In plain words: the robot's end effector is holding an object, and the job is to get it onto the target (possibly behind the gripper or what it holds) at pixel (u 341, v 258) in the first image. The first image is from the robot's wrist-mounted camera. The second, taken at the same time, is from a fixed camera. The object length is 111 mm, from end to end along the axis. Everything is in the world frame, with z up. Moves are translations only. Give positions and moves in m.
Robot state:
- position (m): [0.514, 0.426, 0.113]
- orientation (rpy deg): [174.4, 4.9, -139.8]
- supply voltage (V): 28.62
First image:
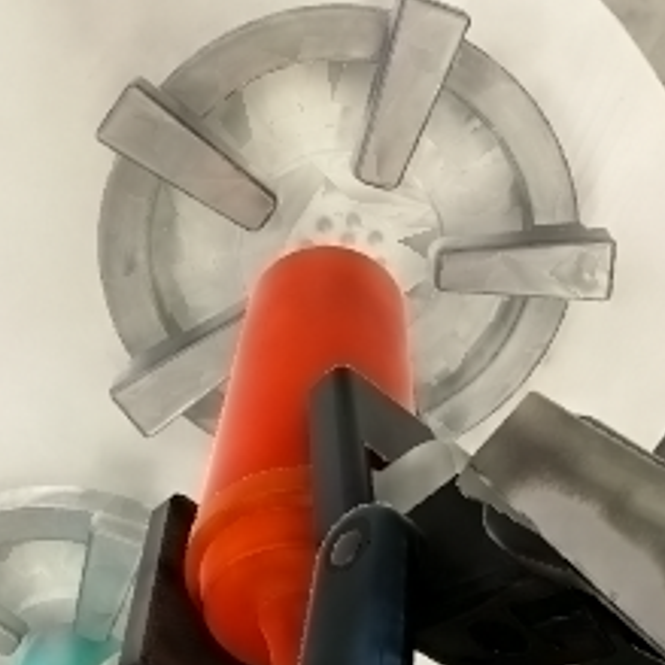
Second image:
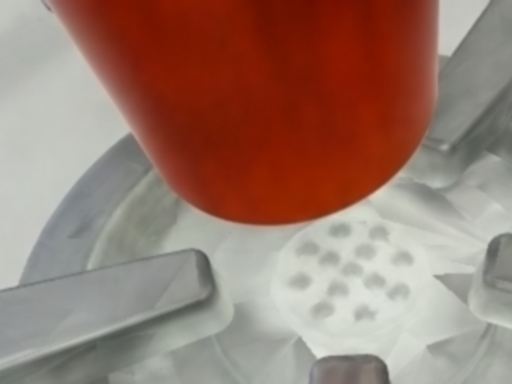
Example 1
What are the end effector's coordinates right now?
[0.514, 0.426, 0.113]

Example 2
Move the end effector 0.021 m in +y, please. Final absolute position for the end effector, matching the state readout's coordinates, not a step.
[0.514, 0.447, 0.113]
